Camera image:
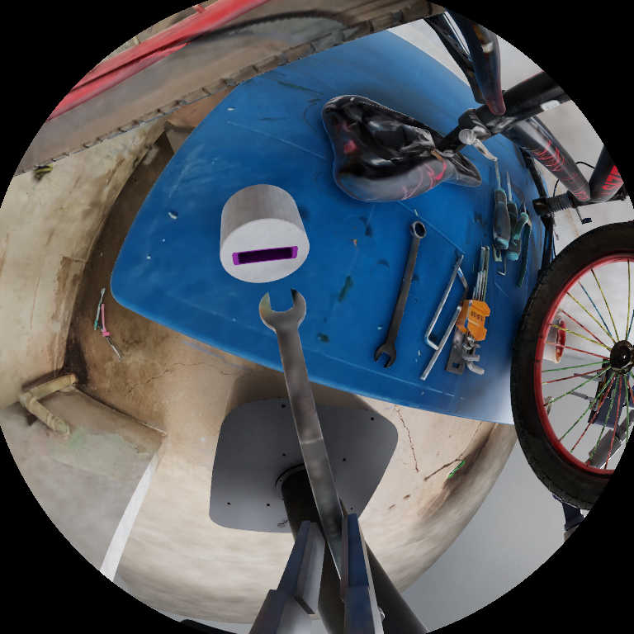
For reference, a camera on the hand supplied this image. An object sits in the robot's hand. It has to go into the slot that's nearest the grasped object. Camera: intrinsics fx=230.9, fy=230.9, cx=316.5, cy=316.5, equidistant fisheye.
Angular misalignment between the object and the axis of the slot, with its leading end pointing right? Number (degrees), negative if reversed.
1
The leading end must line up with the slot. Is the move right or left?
Left
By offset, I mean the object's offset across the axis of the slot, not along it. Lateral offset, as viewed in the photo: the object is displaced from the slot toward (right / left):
Right
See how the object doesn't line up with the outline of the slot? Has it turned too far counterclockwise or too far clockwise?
counterclockwise
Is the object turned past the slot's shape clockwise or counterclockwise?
counterclockwise
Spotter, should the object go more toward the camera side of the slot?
Yes
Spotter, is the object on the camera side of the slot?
No
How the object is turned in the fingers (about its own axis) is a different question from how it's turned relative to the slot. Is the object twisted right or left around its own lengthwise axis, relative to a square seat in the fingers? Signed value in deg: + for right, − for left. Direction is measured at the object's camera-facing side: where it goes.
13
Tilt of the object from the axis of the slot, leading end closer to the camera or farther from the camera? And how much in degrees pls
Closer, 1°
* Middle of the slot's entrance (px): [265, 255]
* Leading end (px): [279, 291]
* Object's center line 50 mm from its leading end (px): [295, 369]
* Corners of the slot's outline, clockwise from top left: [236, 253], [293, 247], [292, 257], [238, 263]
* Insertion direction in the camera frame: [-0.25, -0.86, 0.44]
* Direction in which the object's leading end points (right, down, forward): [-0.23, -0.88, 0.43]
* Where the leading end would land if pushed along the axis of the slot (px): [276, 275]
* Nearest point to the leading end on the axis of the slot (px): [268, 272]
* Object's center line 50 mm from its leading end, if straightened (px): [296, 369]
